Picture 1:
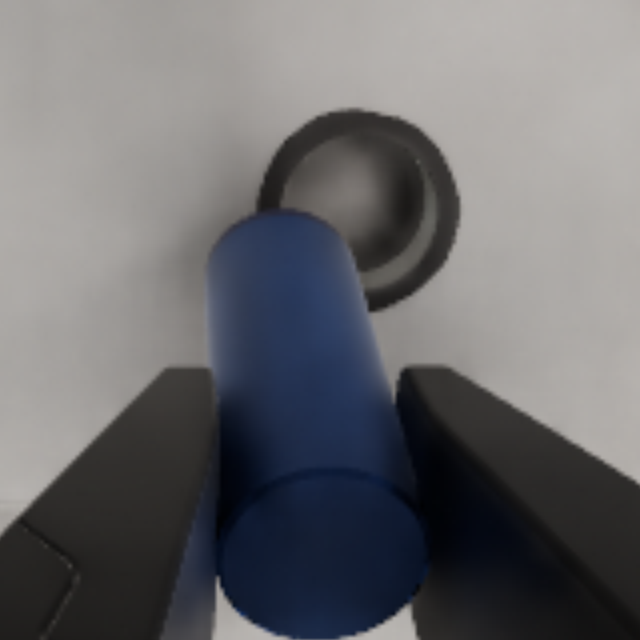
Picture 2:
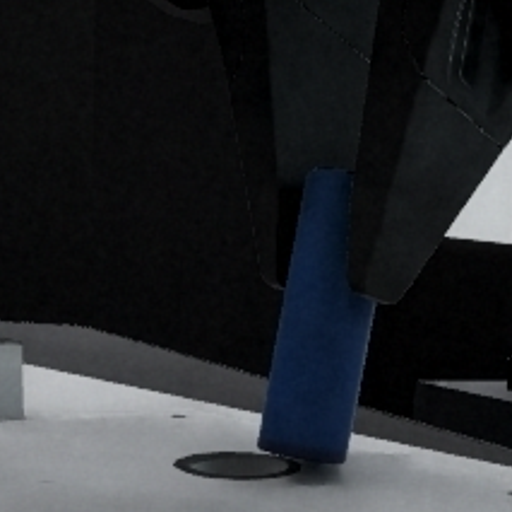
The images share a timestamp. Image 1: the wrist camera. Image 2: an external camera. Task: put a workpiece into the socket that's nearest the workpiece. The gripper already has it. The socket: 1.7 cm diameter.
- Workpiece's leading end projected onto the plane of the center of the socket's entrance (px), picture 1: (278, 272)
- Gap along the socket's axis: 2.2 mm
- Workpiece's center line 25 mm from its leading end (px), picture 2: (326, 321)
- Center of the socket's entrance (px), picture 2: (239, 464)
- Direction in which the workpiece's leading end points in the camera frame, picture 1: [0.01, -0.49, 0.87]
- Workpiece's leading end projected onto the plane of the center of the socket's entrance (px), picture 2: (300, 468)
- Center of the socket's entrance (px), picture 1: (360, 213)
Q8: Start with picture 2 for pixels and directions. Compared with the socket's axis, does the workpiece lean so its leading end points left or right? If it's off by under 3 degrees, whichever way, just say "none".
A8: Left
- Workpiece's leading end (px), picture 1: (279, 277)
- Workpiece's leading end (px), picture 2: (301, 456)
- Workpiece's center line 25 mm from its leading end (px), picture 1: (298, 392)
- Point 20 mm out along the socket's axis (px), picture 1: (388, 253)
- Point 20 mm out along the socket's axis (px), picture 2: (243, 353)
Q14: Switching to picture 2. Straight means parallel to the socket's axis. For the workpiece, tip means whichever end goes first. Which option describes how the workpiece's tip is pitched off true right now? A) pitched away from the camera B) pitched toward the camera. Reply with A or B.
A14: B
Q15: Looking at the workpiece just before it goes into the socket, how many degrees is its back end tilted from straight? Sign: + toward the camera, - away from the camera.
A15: -8°
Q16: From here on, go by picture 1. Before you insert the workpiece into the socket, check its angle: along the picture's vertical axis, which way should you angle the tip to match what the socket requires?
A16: Down
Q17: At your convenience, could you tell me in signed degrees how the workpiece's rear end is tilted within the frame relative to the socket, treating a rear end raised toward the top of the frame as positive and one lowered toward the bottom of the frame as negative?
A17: -11°
